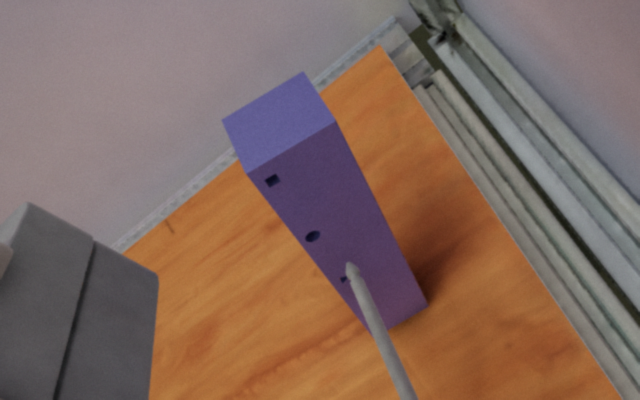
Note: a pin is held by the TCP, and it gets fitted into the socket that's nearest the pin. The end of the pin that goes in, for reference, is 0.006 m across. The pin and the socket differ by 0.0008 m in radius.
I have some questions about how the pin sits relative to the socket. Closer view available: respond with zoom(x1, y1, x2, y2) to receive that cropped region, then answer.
zoom(270, 190, 400, 320)
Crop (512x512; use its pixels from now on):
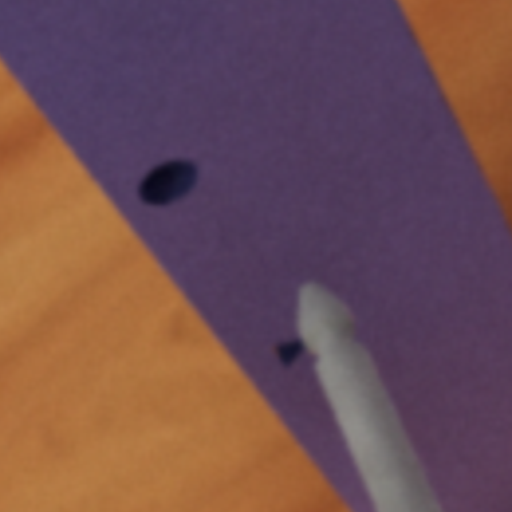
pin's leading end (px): (309, 288)
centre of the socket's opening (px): (169, 182)
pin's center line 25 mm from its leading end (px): (382, 452)
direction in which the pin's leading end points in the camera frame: [-0.27, -0.61, 0.74]
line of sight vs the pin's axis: 49.1°
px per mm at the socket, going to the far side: 5.1
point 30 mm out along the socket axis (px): (269, 378)
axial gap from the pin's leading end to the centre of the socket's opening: 19.1 mm
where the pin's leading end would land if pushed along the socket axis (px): (244, 169)
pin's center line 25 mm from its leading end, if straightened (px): (403, 462)

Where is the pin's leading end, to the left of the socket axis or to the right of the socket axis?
right

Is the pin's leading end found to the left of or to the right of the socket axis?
right

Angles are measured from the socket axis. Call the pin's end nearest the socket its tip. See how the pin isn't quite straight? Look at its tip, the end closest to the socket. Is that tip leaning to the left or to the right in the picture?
Right

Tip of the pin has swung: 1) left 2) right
2

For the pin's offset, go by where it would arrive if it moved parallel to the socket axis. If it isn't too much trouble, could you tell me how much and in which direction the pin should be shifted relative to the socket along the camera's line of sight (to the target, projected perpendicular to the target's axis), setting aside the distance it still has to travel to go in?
4.6 mm toward the camera

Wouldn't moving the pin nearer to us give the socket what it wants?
Yes

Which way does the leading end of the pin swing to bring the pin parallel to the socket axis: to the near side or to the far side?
near side
